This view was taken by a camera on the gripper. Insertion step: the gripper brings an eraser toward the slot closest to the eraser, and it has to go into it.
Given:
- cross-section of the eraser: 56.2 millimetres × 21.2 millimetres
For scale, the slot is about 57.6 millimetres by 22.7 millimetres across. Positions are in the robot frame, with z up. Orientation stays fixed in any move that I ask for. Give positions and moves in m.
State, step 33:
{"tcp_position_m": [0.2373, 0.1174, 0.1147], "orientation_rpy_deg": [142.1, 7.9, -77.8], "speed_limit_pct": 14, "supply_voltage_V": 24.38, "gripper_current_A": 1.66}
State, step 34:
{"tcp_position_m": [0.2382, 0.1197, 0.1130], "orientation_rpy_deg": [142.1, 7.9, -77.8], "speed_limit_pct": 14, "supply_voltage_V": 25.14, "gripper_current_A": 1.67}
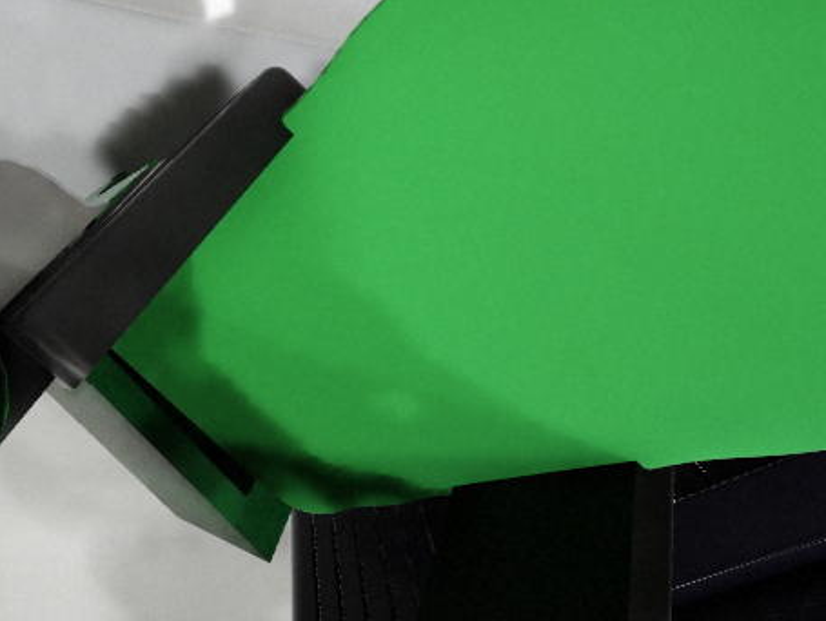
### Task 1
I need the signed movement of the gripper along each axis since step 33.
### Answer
[0.0009, 0.0023, -0.0017]
